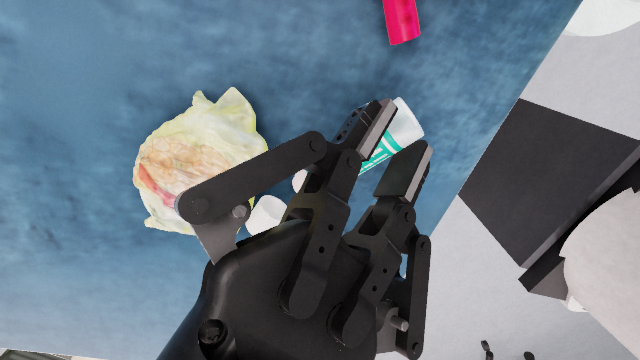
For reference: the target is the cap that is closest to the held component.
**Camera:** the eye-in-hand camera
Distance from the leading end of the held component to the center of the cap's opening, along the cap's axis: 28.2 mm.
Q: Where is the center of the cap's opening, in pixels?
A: (275, 207)
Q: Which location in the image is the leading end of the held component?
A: (301, 188)
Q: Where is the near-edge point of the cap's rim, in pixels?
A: (270, 214)
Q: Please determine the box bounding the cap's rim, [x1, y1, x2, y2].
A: [262, 196, 288, 219]
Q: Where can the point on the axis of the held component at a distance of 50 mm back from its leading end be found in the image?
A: (359, 150)
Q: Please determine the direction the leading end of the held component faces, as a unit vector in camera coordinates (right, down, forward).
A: [-0.74, 0.48, 0.47]
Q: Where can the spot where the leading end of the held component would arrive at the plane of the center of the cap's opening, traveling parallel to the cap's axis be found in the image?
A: (280, 214)
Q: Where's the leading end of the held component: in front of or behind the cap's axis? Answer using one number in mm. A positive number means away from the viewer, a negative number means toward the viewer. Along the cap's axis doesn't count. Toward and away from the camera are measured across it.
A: -3.6
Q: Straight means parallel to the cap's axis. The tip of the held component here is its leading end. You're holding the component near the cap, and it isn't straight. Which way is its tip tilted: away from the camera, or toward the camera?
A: away
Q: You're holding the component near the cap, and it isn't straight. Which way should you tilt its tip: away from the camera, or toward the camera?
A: toward
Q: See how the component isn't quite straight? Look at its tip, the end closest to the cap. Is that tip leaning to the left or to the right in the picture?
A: Left
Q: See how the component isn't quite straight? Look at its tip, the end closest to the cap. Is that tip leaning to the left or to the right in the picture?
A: Left
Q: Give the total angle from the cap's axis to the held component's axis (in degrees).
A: 17 degrees
